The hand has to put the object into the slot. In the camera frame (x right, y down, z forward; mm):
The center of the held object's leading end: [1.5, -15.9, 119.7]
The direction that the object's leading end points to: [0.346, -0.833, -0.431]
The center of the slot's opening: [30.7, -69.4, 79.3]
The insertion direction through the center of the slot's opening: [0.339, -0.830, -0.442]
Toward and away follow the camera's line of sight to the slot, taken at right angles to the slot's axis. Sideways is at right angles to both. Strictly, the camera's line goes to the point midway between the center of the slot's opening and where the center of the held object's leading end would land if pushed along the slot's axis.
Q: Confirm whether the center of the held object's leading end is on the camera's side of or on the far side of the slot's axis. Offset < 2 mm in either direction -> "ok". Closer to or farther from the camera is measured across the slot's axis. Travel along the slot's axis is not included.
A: far side
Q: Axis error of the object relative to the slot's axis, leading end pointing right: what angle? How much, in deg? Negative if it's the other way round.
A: +0.3
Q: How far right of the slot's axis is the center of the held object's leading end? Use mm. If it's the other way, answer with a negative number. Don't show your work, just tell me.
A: -6.7
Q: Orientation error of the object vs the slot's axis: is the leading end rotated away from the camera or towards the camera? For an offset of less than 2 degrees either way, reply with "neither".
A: neither
